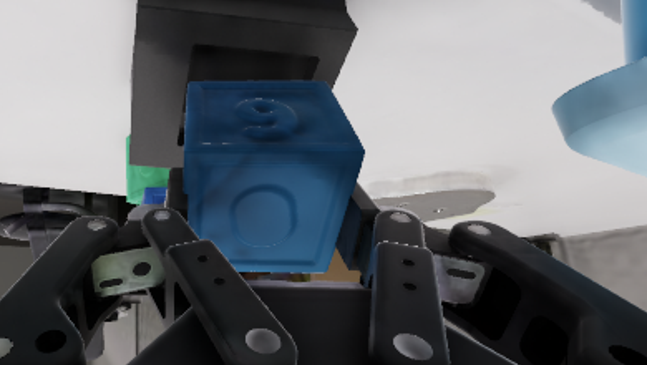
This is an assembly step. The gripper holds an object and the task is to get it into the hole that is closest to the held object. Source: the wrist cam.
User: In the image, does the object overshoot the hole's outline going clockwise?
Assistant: No.
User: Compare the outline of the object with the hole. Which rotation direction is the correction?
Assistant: Clockwise
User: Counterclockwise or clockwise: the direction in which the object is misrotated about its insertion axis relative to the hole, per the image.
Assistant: counterclockwise
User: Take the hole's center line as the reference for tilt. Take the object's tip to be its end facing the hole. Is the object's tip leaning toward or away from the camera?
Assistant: It's leaning away from the camera.
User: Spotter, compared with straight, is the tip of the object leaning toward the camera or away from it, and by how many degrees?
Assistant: Away from the camera, 8°
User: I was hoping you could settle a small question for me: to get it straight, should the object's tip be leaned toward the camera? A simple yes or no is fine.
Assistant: Yes
